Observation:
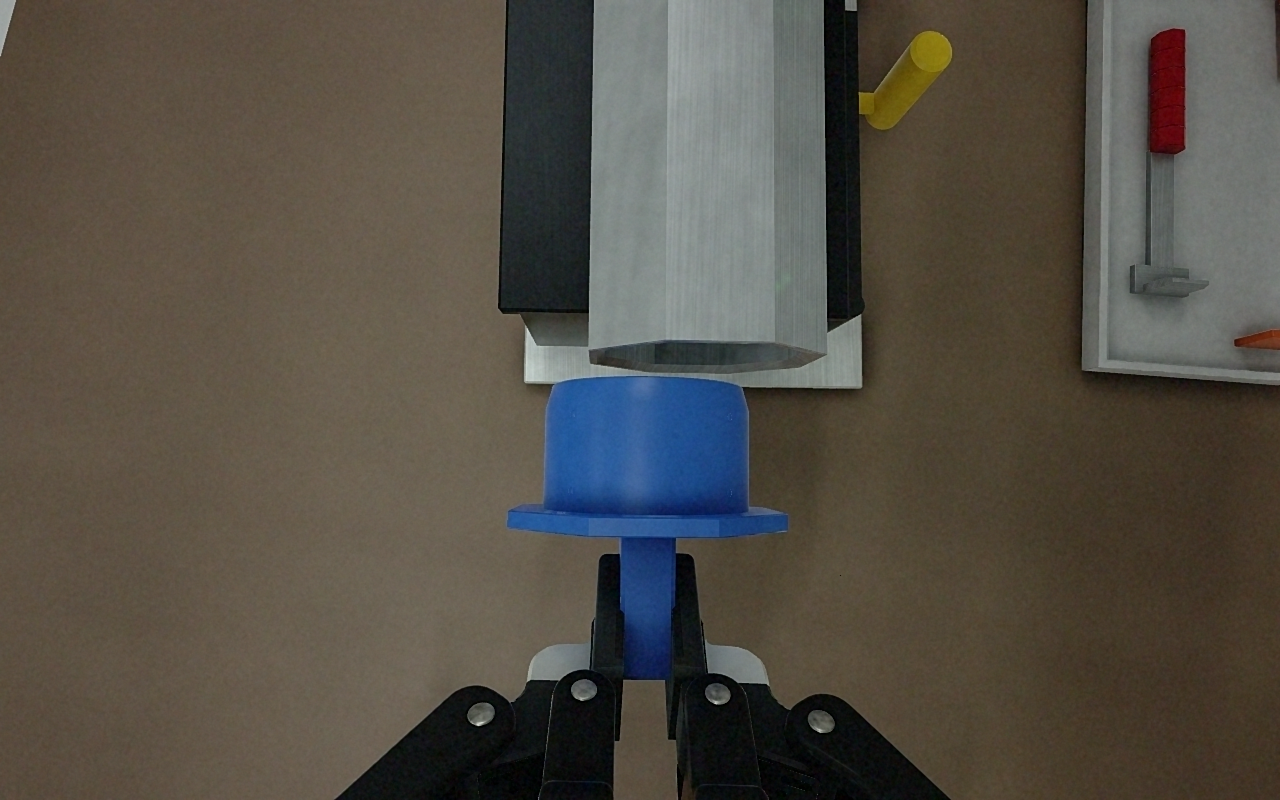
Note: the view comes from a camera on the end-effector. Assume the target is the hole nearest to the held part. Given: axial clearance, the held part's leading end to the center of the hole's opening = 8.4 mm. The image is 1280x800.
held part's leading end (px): (647, 387)
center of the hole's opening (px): (702, 359)
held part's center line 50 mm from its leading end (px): (644, 598)
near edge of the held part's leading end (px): (643, 375)
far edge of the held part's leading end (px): (650, 396)
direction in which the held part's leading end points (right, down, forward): [0.01, -1.00, 0.09]
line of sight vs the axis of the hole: 82°
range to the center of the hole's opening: 19.1 cm
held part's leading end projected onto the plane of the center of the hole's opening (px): (647, 353)
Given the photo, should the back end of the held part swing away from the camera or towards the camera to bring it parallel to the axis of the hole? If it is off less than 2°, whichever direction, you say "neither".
neither
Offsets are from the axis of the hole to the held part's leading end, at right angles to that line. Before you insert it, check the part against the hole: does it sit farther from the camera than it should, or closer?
Closer
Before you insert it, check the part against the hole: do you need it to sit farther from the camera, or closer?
Farther
